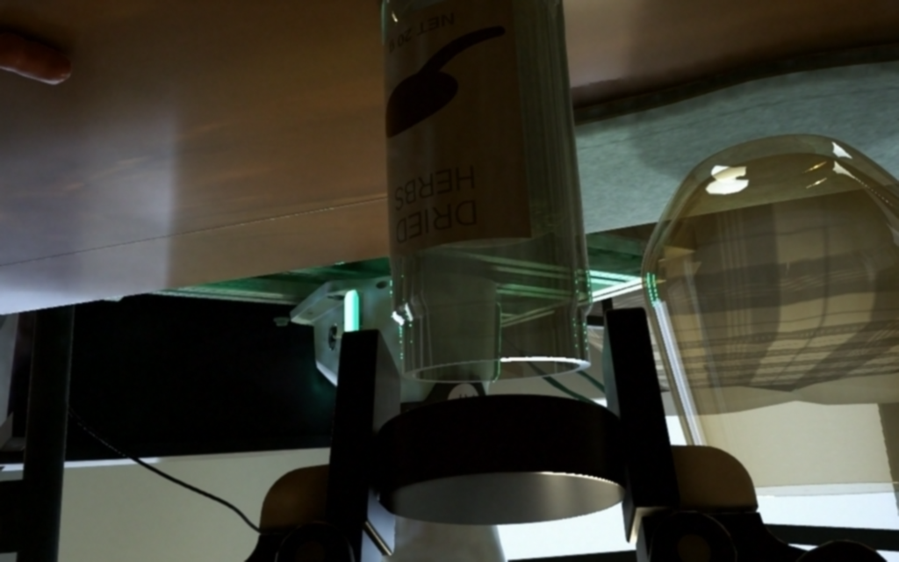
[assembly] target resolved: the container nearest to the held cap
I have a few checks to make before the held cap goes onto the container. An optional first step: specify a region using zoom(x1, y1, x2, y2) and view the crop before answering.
zoom(360, 172, 750, 562)
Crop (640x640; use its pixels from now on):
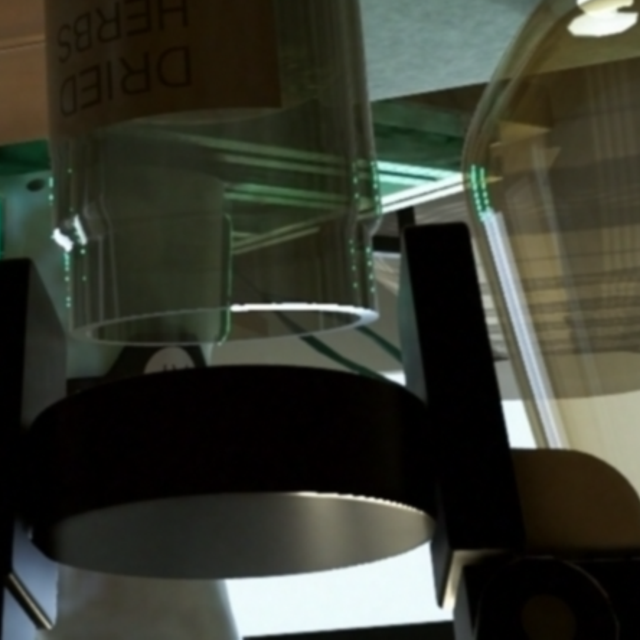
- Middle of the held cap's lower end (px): (228, 431)
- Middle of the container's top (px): (223, 327)
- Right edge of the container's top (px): (379, 318)
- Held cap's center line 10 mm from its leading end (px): (233, 522)
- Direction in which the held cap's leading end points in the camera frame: [-0.02, -0.88, 0.48]
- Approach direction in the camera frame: [-0.05, -0.97, 0.24]
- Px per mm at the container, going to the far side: 0.9
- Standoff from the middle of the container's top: 13.1 mm
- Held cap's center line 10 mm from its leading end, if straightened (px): (234, 524)
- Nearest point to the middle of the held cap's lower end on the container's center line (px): (230, 434)
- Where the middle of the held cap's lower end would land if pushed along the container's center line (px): (220, 313)

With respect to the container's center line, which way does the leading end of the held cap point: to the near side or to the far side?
Far side

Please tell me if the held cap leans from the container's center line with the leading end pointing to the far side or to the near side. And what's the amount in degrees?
15.0° to the far side

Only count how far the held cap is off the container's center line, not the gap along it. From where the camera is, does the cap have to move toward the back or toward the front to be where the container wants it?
back

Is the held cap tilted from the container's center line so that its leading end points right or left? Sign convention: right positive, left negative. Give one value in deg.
0.6

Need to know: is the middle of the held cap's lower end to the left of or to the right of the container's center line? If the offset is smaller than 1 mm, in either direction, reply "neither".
neither
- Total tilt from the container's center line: 15.0°
